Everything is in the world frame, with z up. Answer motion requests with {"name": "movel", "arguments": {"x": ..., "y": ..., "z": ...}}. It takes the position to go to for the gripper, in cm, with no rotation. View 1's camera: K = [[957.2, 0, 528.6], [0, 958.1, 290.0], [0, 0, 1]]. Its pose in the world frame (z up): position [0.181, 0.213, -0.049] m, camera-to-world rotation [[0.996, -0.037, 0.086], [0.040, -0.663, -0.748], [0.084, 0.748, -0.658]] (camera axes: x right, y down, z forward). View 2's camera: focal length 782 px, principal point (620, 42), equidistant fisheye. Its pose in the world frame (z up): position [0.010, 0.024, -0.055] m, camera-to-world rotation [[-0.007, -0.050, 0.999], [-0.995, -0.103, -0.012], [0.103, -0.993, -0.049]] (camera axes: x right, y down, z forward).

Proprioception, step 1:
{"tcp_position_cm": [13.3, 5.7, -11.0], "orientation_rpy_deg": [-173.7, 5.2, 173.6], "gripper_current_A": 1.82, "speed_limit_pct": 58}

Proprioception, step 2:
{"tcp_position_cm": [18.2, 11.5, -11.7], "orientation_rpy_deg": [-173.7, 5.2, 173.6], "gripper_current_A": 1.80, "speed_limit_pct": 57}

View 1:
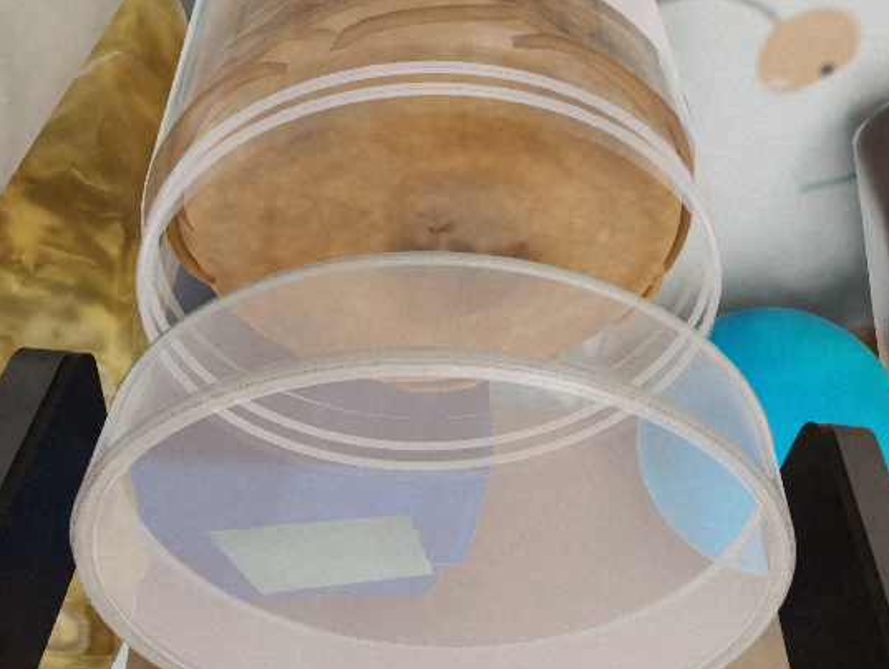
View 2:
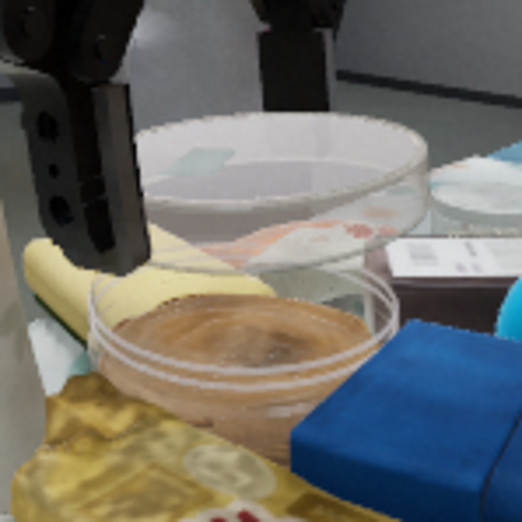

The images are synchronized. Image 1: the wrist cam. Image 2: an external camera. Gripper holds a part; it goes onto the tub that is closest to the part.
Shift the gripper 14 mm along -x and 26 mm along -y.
{"name": "movel", "arguments": {"x": 16.8, "y": 8.9, "z": -11.7}}

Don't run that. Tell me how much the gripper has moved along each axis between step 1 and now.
[4.9, 5.8, -0.7]
